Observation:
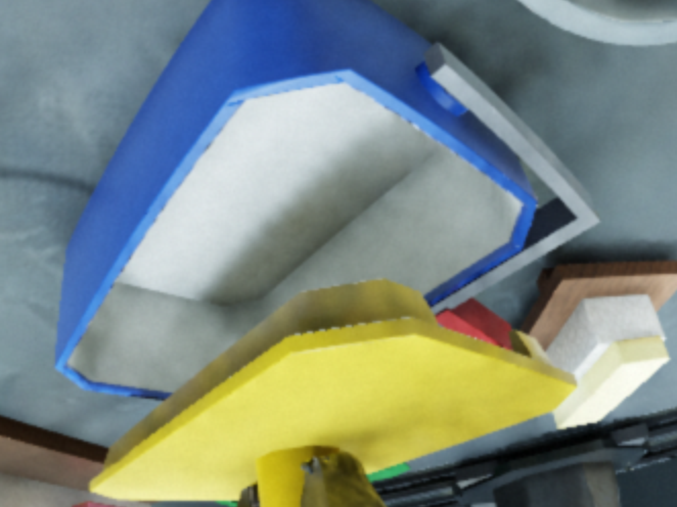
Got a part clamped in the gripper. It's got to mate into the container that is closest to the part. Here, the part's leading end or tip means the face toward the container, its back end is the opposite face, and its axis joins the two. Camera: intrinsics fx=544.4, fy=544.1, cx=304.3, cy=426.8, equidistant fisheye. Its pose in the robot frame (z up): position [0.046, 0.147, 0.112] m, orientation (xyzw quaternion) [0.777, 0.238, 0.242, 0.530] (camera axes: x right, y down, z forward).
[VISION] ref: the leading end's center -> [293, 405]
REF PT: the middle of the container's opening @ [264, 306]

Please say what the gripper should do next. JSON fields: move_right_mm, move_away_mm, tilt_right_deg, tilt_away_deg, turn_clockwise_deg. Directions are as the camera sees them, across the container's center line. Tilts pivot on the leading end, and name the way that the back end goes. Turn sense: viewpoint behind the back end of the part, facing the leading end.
{"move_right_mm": -4.3, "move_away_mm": -15.8, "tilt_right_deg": 0, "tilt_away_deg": -3, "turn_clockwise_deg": 1}
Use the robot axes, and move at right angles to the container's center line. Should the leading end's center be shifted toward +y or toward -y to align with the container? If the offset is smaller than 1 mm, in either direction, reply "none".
+y
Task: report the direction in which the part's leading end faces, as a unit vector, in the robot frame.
[-0.03, 0.05, -1.00]
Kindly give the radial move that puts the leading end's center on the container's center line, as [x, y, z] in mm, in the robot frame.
[-13.4, 9.5, 0.0]
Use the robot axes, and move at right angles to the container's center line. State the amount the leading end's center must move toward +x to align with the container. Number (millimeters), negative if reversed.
-13
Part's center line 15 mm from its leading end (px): [300, 464]
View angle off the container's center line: 58 degrees
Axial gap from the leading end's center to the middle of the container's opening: 20 mm
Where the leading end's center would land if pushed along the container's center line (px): [284, 336]
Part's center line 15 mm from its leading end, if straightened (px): [300, 463]
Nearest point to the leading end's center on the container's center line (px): [272, 382]
